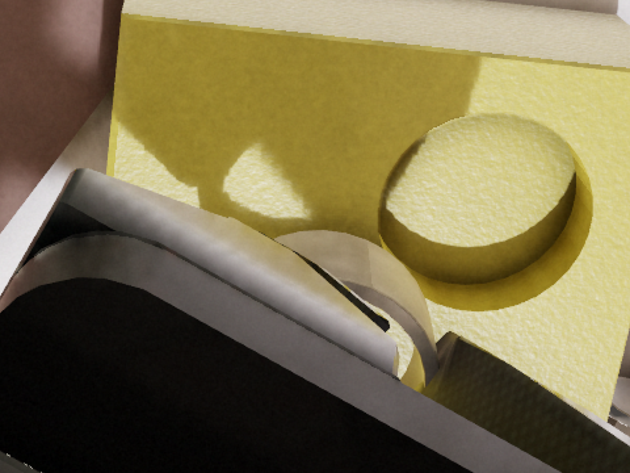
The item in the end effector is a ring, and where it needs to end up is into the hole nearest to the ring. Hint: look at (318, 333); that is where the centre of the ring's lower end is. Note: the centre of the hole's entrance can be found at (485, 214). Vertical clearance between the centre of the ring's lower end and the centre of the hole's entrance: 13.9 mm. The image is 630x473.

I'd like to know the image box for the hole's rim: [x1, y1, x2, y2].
[377, 112, 592, 311]
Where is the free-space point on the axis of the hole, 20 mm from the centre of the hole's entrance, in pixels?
(521, 284)
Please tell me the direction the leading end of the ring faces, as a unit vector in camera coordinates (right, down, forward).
[0.08, -0.31, 0.95]
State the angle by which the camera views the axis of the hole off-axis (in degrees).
25
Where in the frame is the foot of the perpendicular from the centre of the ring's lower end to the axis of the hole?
(509, 261)
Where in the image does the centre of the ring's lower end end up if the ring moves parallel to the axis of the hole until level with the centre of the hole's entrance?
(309, 282)
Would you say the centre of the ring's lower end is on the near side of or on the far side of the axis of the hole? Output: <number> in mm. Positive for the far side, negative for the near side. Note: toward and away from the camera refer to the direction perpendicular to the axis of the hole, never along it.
+1
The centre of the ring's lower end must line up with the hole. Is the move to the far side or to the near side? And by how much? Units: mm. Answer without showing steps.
1 mm to the near side
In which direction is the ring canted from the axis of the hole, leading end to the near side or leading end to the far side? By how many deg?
2° to the far side
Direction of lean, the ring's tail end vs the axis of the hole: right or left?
left
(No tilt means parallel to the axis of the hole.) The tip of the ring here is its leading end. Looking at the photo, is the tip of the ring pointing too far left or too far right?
It's pointing too far right.
